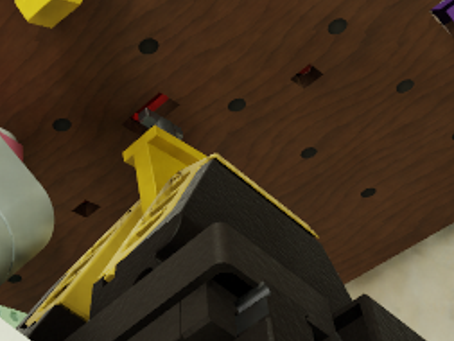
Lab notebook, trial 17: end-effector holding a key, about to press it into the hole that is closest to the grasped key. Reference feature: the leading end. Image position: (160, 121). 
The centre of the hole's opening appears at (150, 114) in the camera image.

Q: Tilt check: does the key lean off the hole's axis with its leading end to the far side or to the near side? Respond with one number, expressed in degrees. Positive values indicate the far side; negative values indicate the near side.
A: 3
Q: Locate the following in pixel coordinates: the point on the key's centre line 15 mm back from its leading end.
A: (167, 155)
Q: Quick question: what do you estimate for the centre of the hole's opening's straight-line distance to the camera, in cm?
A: 21.4 cm
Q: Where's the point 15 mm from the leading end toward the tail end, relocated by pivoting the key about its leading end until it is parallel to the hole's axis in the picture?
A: (167, 157)
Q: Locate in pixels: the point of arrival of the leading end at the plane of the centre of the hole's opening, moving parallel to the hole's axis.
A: (158, 112)
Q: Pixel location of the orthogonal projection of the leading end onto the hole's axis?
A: (152, 123)
